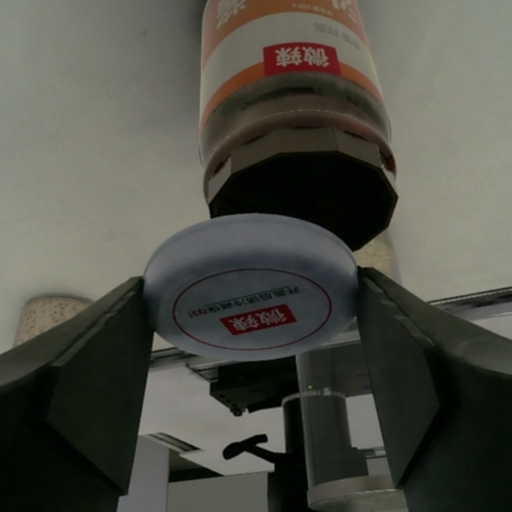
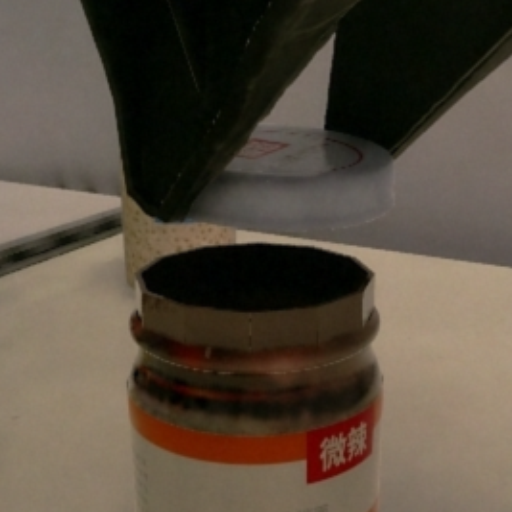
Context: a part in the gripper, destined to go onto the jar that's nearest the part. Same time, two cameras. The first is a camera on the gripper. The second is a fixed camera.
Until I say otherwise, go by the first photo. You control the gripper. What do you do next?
Swing the part's tail end 4° farther from the camera, pivoting on its leading end. Move the part 16 mm right and 11 mm closer to the camera. Then push it straight on.
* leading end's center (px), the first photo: [251, 282]
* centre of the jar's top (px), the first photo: [302, 216]
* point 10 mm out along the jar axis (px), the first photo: [305, 244]
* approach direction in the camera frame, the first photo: [-0.06, -0.83, 0.56]
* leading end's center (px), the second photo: [268, 193]
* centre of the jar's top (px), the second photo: [255, 272]
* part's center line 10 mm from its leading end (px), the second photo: [269, 153]
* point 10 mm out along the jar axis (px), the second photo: [254, 231]
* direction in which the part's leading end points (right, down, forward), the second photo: [-0.07, 0.92, 0.38]
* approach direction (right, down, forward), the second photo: [-0.01, 0.94, 0.34]
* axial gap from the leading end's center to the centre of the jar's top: 15 mm
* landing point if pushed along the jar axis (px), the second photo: [268, 249]
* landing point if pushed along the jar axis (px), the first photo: [250, 242]
